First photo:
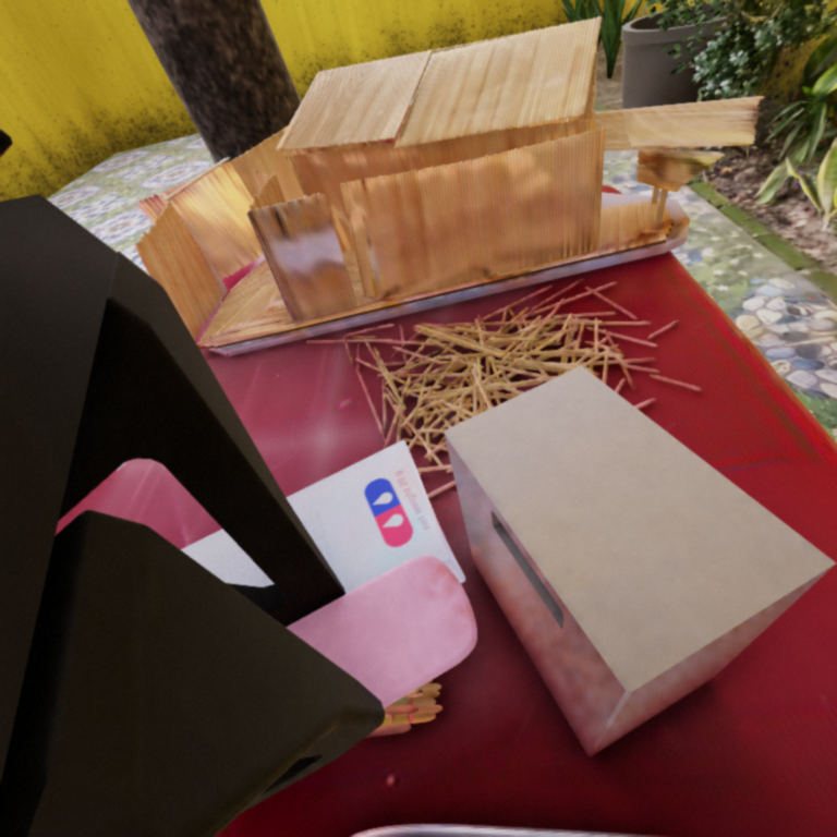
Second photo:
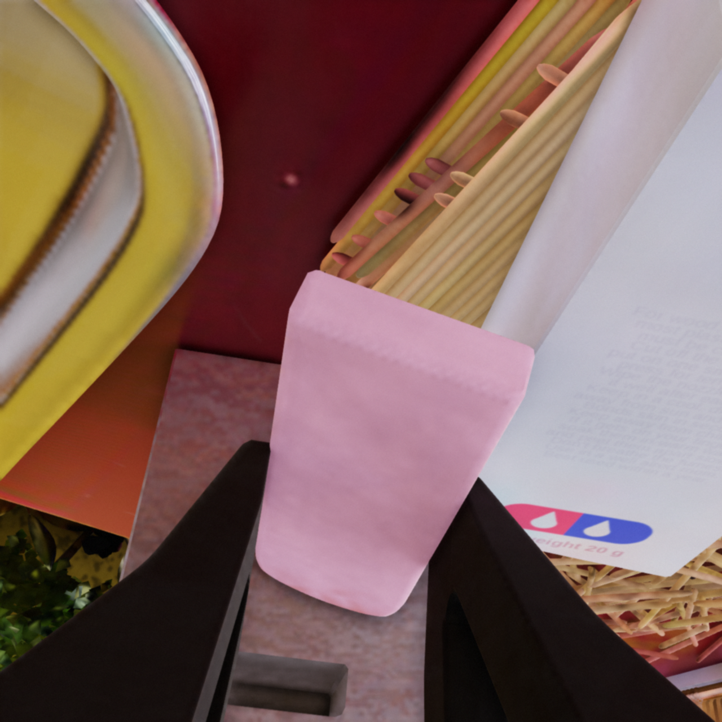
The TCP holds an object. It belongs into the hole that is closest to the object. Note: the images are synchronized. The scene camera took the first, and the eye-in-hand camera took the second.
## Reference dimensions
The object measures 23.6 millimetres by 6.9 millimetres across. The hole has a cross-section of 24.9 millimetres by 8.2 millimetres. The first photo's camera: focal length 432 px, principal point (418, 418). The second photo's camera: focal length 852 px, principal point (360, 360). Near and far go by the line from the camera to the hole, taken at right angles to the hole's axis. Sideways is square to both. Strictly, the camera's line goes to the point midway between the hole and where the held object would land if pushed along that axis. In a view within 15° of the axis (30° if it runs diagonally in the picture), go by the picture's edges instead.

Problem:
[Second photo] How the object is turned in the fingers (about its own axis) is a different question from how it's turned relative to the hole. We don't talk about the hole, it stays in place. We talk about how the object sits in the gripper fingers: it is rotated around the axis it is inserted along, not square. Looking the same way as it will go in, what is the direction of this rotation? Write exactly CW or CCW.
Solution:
CW
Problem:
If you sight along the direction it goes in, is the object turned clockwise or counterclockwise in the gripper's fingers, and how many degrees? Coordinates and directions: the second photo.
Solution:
Clockwise, 14 degrees
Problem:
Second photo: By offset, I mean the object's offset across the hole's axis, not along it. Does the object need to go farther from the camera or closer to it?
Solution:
Closer to the camera, by 14.2 mm.
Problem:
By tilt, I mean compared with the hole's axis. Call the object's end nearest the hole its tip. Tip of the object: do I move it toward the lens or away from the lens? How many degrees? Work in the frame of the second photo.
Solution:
Away from the lens, 2°
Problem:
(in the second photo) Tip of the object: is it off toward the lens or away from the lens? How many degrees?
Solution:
Toward the lens, 2°
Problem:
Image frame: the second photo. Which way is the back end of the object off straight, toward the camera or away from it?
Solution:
Away from the camera, by 2°.
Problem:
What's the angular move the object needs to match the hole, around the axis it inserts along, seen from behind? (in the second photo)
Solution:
14 degrees counterclockwise
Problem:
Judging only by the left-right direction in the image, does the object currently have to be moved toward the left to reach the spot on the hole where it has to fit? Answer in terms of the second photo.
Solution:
Yes
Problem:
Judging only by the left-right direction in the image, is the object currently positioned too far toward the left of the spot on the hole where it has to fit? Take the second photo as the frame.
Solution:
No
